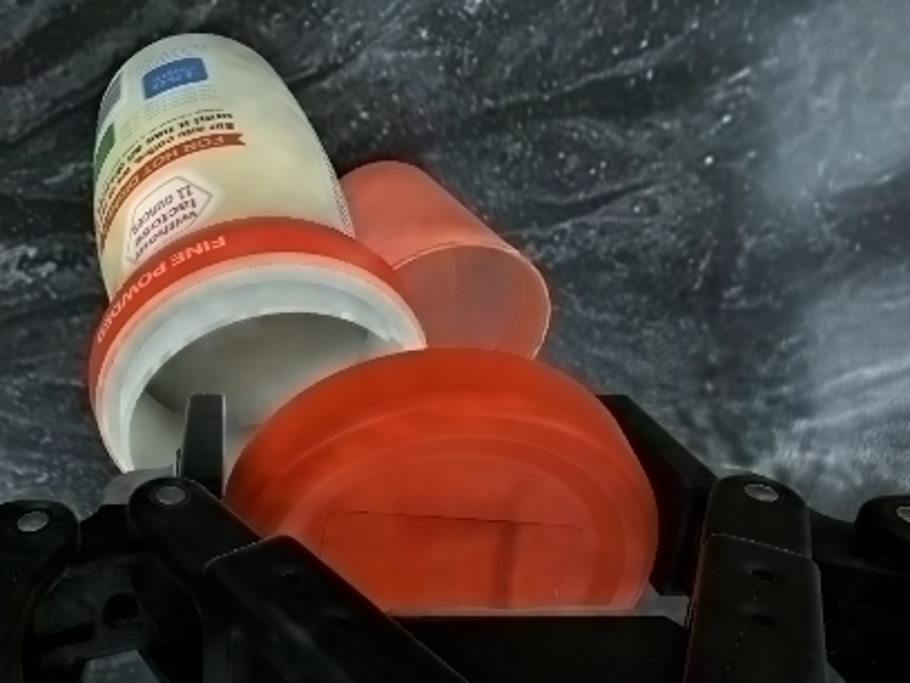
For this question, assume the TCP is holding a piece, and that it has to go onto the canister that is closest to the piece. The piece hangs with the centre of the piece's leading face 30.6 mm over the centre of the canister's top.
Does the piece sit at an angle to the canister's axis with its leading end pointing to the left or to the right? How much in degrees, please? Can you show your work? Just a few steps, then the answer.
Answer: Leading end at [424, 520]
10 mm back along its center line: [436, 562]
If it were straight, that would be at [444, 565]
The difference has a component of 6.8 px to the left
At about 5.88 px/mm, that's 6.8 / 5.88 = 1.2 mm
Its back end leans asin(1.2 / 10) = 7° that way, so its leading end points to the right
=> 7° right
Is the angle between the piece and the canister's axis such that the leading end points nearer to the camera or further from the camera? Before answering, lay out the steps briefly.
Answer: Leading end at [424, 520]
10 mm back along its center line: [436, 562]
If it were straight, that would be at [444, 565]
The difference has a component of 4.4 px nearer to the camera
At about 3.48 px/mm, that's 4.4 / 3.48 = 1.3 mm
Its back end leans asin(1.3 / 10) = 7° that way, so its leading end points further from the camera
=> Further
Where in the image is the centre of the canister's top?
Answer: [275, 432]
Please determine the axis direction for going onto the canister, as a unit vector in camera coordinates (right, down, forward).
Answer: [-0.17, -0.58, 0.79]
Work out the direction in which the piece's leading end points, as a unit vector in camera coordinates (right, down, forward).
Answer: [-0.03, -0.52, 0.86]
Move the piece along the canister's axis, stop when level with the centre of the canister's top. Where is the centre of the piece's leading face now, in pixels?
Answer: [377, 409]
